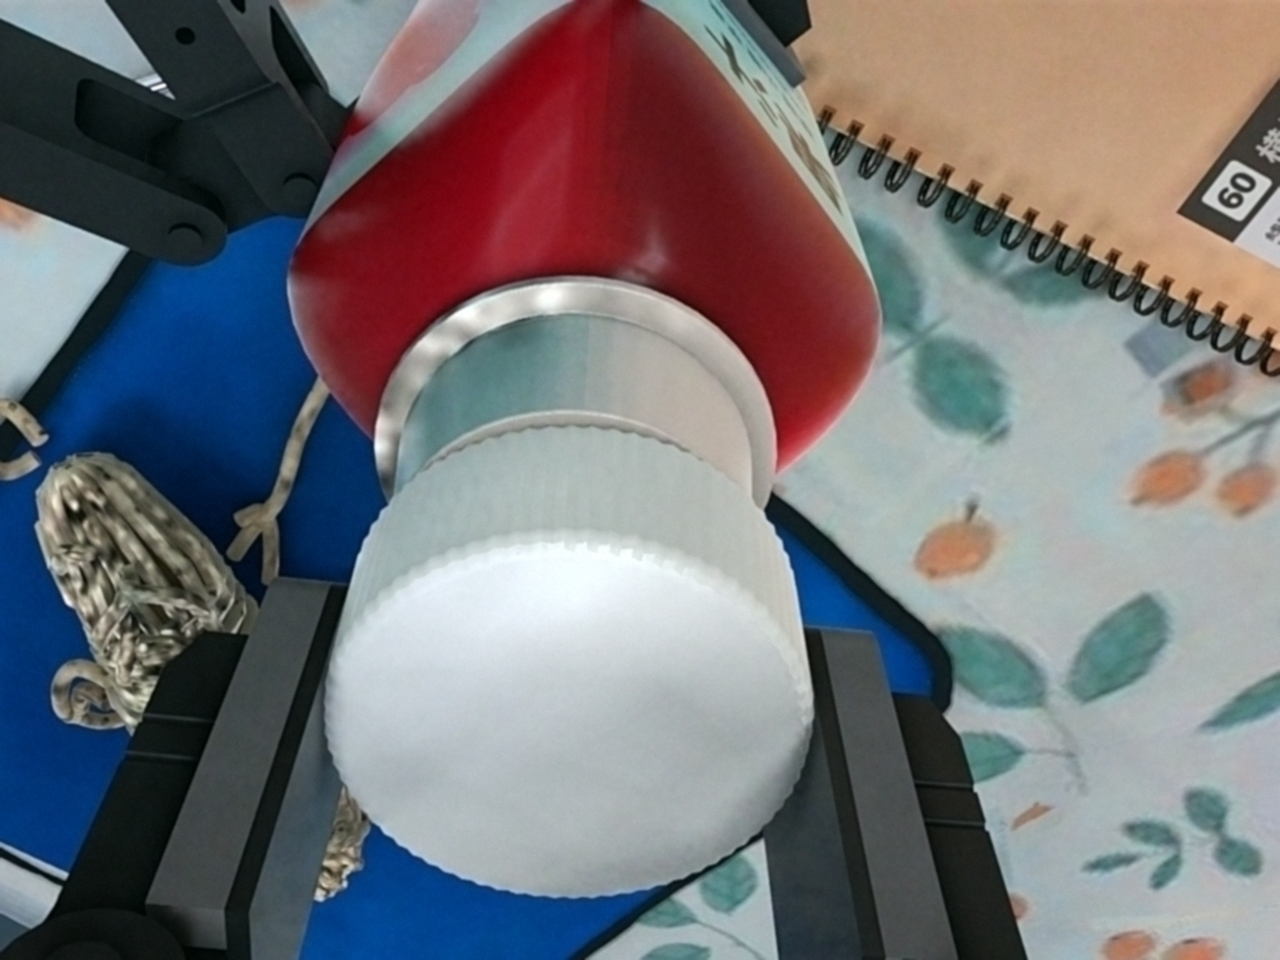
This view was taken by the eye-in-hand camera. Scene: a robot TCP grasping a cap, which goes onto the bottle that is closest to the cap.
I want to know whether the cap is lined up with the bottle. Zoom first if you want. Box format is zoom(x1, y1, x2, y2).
zoom(180, 70, 890, 780)
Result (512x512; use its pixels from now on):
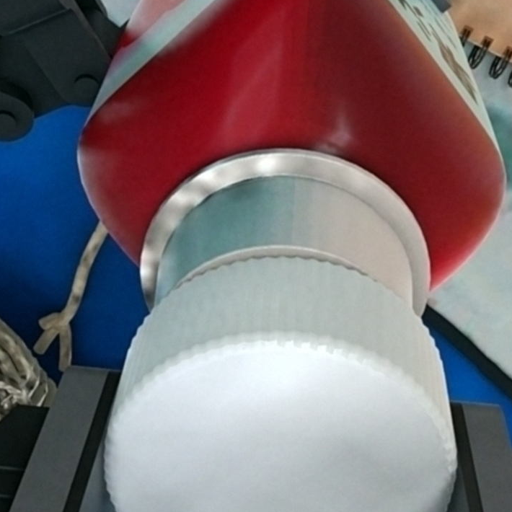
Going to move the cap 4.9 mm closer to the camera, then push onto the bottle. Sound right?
Yes. It's already straight, so go ahead.
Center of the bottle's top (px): (281, 356)
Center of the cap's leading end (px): (285, 392)
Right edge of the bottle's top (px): (412, 365)
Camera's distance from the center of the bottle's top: 12.0 cm
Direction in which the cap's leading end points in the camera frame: [-0.01, -0.54, 0.84]
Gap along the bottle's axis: 1.1 mm
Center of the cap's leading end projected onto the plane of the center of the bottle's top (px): (285, 387)
